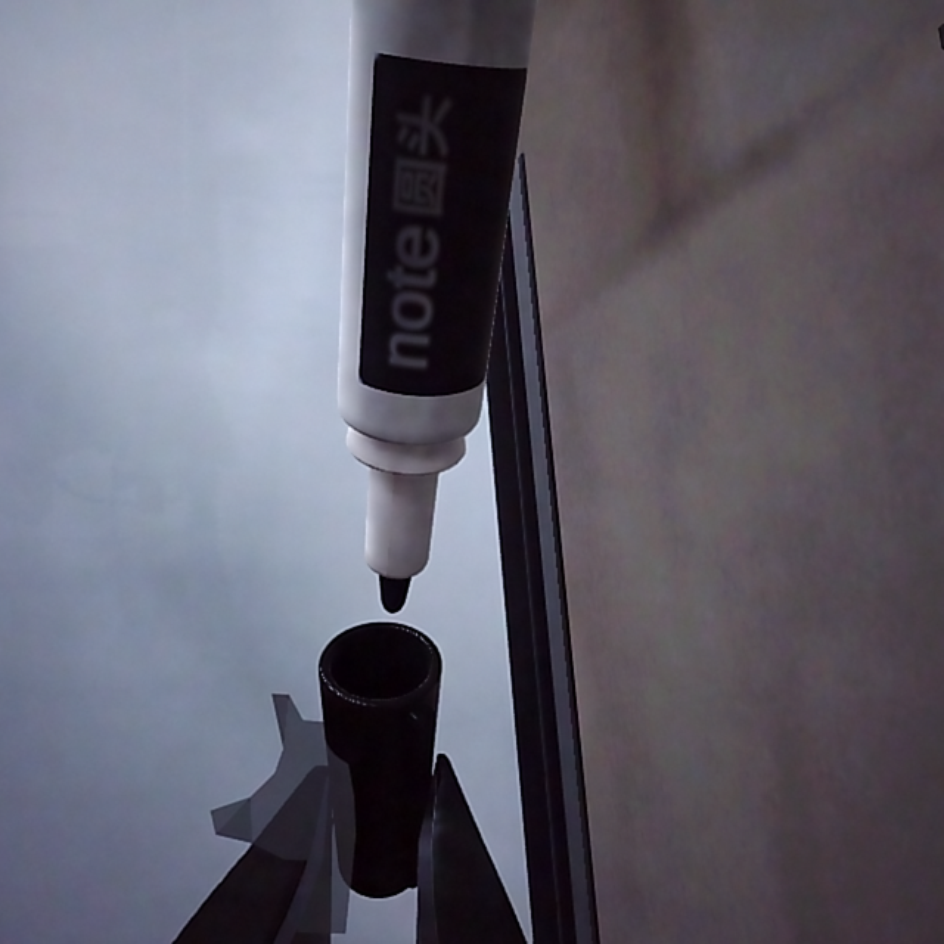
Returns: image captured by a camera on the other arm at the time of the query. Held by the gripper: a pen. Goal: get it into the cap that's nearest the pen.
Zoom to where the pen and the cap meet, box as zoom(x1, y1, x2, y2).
zoom(240, 350, 670, 780)
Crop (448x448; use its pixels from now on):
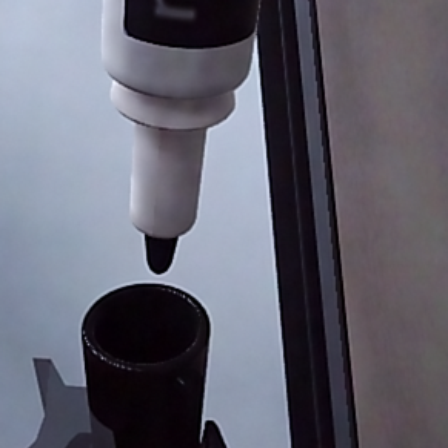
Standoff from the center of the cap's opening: 0.30 cm
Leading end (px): (158, 272)
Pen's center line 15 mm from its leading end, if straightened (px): (160, 162)
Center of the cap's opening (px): (146, 323)
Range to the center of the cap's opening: 10.1 cm
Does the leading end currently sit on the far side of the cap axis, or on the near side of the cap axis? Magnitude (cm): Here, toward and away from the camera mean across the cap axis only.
0.52 cm to the far side
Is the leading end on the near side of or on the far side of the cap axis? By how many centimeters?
0.52 cm to the far side
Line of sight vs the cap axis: 47.2°
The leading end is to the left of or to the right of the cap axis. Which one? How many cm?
0.13 cm right
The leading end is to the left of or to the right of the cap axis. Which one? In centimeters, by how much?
0.13 cm right
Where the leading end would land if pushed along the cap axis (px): (158, 292)
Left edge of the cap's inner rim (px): (92, 324)
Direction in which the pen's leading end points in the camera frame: [-0.11, 0.86, 0.50]
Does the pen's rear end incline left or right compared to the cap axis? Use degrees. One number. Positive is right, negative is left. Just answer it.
3.0
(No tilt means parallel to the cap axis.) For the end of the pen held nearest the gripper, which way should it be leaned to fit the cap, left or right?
left
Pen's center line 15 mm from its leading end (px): (167, 162)
